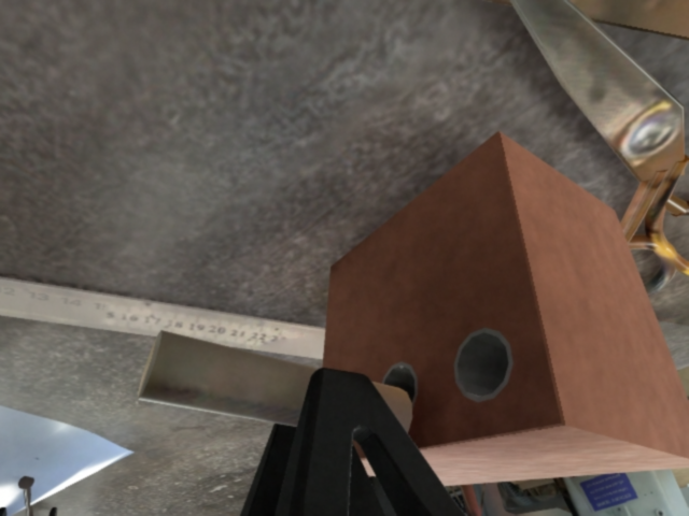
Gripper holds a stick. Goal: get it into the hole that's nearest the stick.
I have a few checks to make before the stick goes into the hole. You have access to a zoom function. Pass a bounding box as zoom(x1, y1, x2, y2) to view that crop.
zoom(240, 256, 500, 516)
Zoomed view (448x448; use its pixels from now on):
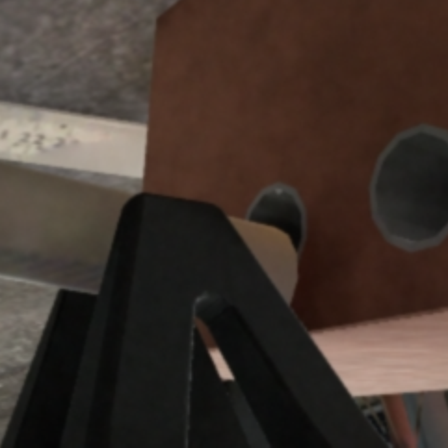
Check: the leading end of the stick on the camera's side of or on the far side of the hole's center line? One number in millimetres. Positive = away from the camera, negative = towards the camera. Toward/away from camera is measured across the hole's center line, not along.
-4.6
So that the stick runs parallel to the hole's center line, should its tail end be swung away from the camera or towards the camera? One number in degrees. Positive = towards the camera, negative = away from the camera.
1
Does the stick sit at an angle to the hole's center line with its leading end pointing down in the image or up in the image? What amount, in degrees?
Up, 1°
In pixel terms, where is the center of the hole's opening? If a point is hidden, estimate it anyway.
[271, 234]
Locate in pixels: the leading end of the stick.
[268, 274]
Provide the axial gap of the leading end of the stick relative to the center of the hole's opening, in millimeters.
2.8 mm
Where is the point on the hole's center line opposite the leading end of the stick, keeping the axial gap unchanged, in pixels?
[258, 231]
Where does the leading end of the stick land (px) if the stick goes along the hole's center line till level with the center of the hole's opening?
[282, 277]
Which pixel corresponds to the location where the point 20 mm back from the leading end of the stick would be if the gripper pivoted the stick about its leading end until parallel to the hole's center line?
[156, 249]
